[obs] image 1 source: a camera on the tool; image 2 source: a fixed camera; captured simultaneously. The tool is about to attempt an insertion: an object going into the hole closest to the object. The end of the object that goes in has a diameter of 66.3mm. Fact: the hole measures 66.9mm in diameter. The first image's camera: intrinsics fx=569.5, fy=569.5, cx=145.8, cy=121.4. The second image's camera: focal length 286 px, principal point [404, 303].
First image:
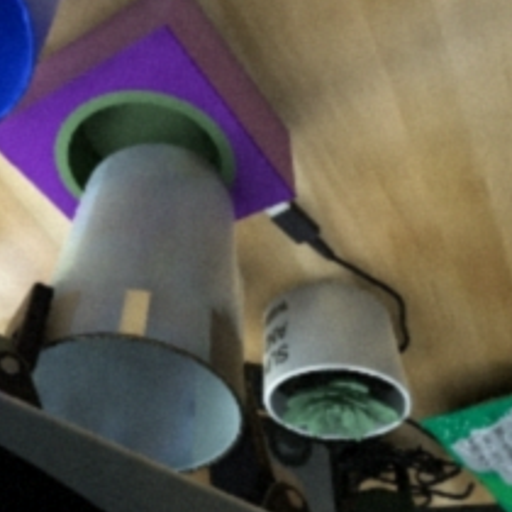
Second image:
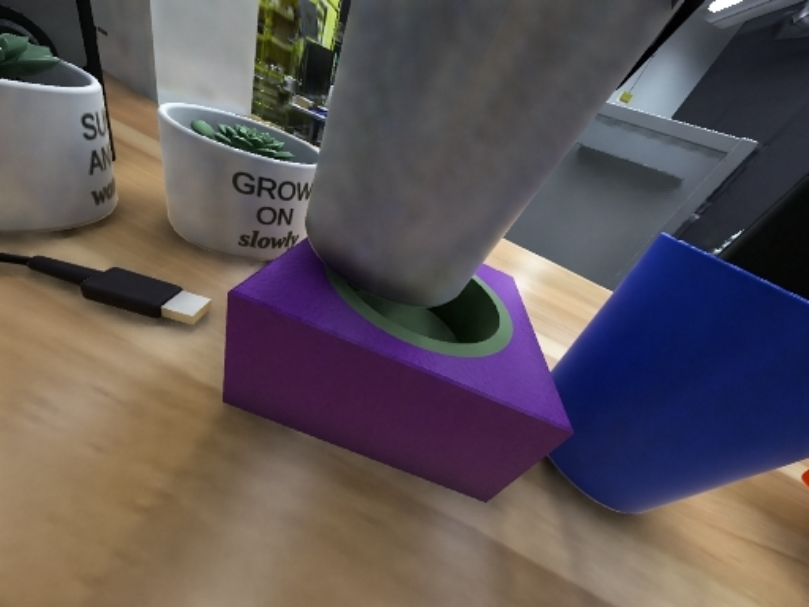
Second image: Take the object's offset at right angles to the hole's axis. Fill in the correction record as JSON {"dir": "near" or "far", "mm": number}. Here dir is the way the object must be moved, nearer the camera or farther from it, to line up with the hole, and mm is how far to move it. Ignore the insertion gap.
{"dir": "near", "mm": 3}

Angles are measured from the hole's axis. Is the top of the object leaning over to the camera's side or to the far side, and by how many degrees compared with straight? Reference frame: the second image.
To the camera's side, 3 degrees.

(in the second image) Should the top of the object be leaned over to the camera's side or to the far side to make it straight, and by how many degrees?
To the far side, 3 degrees.

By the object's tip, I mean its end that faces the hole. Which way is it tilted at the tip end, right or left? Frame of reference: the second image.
left

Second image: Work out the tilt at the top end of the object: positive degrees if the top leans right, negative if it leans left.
+4°

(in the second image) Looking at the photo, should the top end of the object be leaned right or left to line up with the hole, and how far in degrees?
Left, 4°

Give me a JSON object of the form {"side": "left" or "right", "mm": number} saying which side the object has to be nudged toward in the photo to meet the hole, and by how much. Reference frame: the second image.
{"side": "right", "mm": 18}
